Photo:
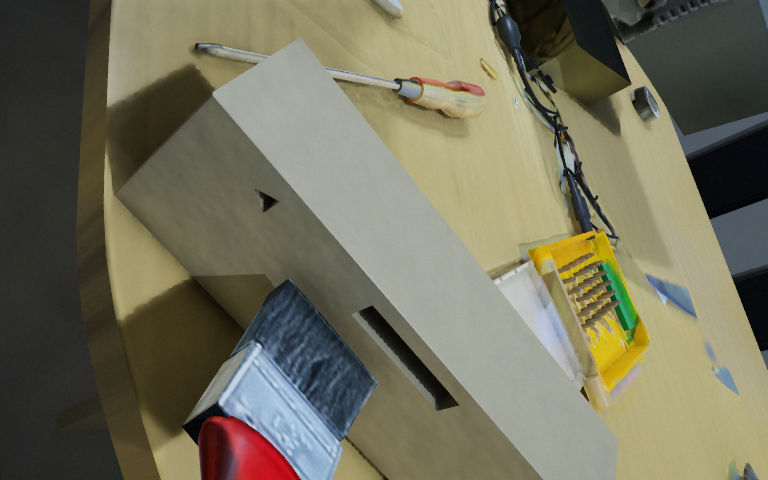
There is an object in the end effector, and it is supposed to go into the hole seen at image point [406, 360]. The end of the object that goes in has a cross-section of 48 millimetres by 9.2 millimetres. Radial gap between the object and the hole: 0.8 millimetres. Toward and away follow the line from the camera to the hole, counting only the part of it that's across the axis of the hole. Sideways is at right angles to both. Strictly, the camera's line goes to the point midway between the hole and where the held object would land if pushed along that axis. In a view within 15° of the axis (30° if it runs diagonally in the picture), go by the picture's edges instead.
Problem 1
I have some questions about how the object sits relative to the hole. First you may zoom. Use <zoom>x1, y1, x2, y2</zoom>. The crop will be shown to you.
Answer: <zoom>80, 40, 520, 480</zoom>
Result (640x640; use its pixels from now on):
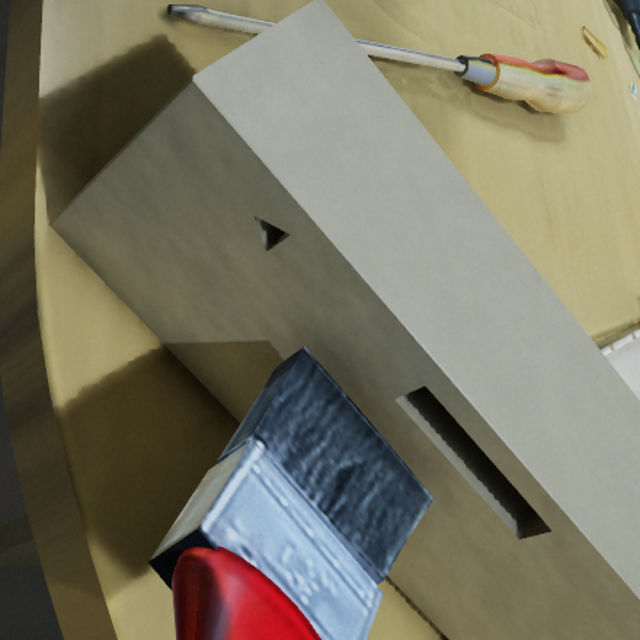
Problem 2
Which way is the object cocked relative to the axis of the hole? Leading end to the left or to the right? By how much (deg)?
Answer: Left, 5 degrees
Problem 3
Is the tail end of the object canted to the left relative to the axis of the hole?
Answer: No
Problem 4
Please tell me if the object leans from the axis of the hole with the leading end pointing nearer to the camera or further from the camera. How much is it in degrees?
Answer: Further, 23 degrees
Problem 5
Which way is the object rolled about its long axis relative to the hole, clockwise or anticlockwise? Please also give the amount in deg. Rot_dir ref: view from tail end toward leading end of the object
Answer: Anticlockwise, 2 degrees
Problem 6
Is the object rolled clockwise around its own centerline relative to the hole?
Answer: No
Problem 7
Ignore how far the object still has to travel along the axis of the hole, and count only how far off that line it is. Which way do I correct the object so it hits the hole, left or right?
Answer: right
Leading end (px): [356, 432]
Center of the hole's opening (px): [474, 466]
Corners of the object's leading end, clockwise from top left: [276, 366], [305, 344], [434, 498], [405, 516]
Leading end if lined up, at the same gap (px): [464, 489]
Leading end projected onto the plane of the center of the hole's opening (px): [370, 411]
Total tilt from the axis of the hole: 23 degrees
